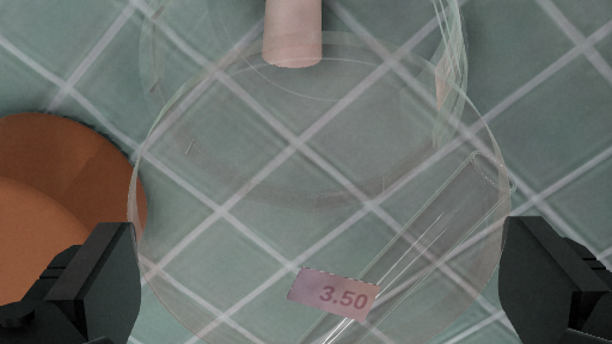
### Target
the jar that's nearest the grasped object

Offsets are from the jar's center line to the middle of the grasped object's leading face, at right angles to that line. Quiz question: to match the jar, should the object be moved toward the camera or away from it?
Toward it
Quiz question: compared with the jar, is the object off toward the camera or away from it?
Away from it
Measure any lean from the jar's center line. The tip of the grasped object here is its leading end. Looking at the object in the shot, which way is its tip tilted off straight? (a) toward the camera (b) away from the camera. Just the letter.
b
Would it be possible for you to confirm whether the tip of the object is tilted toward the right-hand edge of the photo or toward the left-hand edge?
It is tilted toward the left-hand edge.
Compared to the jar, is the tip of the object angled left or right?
Left.
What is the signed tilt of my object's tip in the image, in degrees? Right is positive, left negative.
-7°
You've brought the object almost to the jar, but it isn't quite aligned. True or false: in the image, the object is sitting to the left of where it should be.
False
